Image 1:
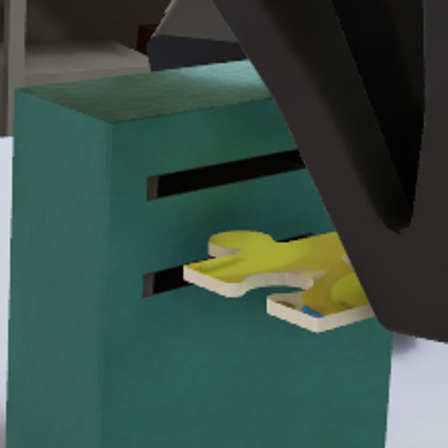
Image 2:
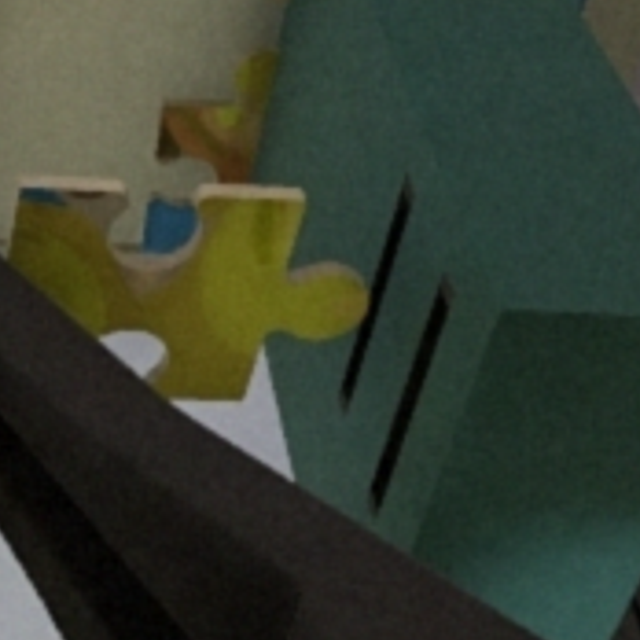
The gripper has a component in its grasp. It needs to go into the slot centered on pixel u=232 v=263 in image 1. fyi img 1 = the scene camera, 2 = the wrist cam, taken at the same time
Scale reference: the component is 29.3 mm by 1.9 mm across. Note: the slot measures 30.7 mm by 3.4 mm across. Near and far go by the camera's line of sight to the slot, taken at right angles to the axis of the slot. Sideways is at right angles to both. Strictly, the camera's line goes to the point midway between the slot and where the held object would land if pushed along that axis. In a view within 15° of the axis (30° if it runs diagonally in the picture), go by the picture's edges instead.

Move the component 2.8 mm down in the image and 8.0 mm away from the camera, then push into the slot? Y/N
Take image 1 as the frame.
No. Tilt the component's back end 4° away from the camera, pivoting on its leading end. Then make that move, and slide it straight in.
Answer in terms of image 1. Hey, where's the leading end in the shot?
[221, 238]
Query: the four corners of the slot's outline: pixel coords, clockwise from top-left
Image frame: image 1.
[154, 273], [303, 235], [302, 254], [153, 294]
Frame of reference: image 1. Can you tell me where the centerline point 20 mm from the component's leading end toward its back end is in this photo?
[305, 268]
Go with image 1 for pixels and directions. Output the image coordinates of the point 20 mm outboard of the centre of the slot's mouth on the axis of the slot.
[317, 300]
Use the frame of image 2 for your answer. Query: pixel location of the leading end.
[364, 302]
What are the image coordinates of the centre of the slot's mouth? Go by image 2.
[374, 302]
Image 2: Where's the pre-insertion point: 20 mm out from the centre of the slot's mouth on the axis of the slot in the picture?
[199, 293]
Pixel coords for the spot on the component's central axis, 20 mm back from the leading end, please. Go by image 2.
[183, 296]
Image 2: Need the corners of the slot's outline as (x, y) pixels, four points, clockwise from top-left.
[402, 187], [410, 207], [348, 407], [342, 386]
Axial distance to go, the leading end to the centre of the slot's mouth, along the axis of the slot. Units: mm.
3.8 mm
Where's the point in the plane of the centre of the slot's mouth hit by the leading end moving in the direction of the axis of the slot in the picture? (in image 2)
[399, 304]
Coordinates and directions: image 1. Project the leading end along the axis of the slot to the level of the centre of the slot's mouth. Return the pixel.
[205, 232]
